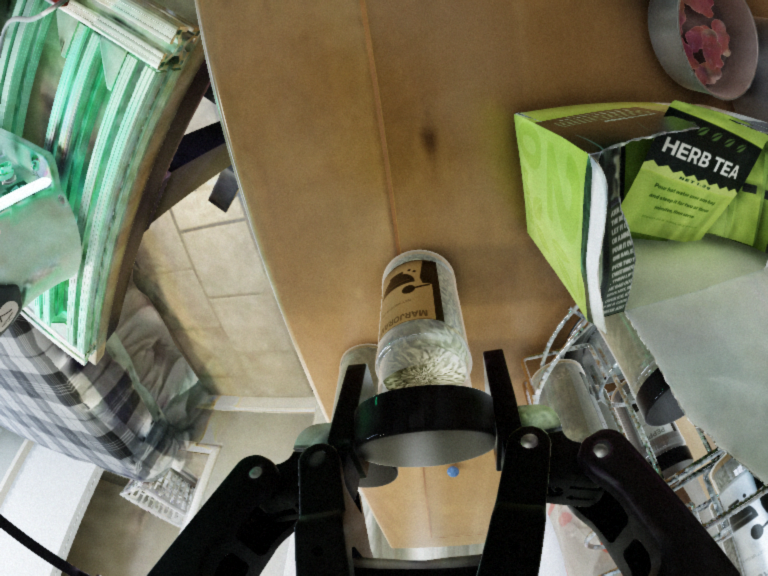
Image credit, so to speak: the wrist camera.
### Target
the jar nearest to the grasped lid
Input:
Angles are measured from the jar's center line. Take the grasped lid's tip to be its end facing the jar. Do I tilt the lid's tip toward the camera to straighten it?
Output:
No.
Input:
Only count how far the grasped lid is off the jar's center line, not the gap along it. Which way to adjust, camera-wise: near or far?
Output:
Far.
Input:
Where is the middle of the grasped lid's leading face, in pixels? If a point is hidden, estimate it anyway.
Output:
[425, 414]
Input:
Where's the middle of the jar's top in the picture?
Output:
[424, 377]
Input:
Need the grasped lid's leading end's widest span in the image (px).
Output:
141
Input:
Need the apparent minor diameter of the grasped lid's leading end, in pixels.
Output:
50
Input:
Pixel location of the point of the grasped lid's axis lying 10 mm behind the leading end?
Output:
[427, 444]
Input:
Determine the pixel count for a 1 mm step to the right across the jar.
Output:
2.3
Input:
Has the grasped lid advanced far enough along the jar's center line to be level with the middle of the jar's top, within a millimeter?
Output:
No
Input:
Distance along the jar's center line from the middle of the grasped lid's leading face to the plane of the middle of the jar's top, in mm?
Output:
38 mm
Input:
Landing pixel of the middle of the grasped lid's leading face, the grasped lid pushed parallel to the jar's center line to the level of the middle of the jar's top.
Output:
[421, 334]
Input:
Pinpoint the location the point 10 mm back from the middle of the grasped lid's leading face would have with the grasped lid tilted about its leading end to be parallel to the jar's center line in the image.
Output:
[426, 440]
